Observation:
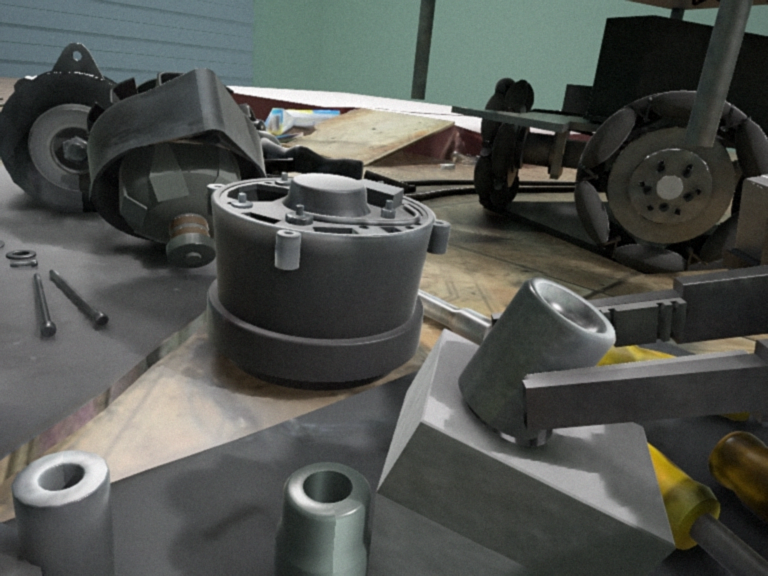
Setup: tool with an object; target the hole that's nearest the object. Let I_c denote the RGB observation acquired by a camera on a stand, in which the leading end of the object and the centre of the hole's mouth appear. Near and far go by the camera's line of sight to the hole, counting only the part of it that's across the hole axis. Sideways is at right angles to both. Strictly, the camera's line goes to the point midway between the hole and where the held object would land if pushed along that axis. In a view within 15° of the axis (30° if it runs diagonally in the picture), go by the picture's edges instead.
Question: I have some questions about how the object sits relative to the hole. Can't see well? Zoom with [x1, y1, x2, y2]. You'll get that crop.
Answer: [380, 270, 610, 500]
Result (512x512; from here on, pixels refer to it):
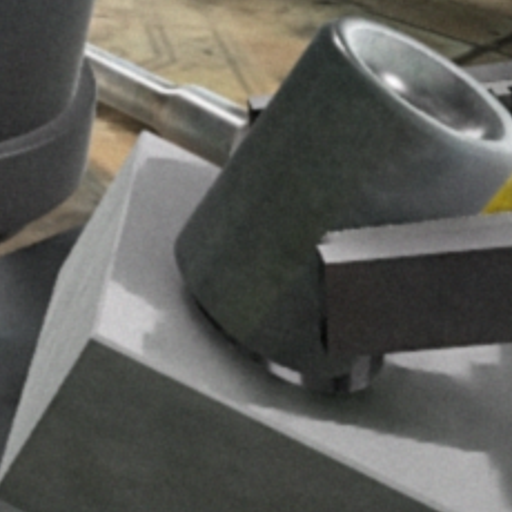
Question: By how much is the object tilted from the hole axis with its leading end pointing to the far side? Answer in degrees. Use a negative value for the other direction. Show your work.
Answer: Leading end at (266, 294)
30 mm back along its center line: (403, 113)
If it were straight, that would be at (393, 116)
The difference has a component of 8.6 px to the far side
At about 3.43 px/mm, that's 8.6 / 3.43 = 2.5 mm
Its back end leans asin(2.5 / 30) = 5° that way, so its leading end points to the near side
Answer: -5
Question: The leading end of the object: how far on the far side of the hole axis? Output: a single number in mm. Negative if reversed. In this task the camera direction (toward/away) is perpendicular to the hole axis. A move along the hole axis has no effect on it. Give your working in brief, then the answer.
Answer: Leading end at (266, 294), hole at (282, 301)
Gap along the axis ≈ 1.4 mm
Pushed straight in, it lands at (261, 302)
Its miss has a component of 13.4 px to the near side
Scale that way ≈ 4.24 px/mm
Offset = 13.4 / 4.24 = 3.2 mm
Answer: -3.2
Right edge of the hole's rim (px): (380, 372)
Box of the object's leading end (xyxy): [174, 220, 359, 377]
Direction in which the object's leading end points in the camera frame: [-0.45, 0.79, 0.42]
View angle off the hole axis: 57°
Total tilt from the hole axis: 5°
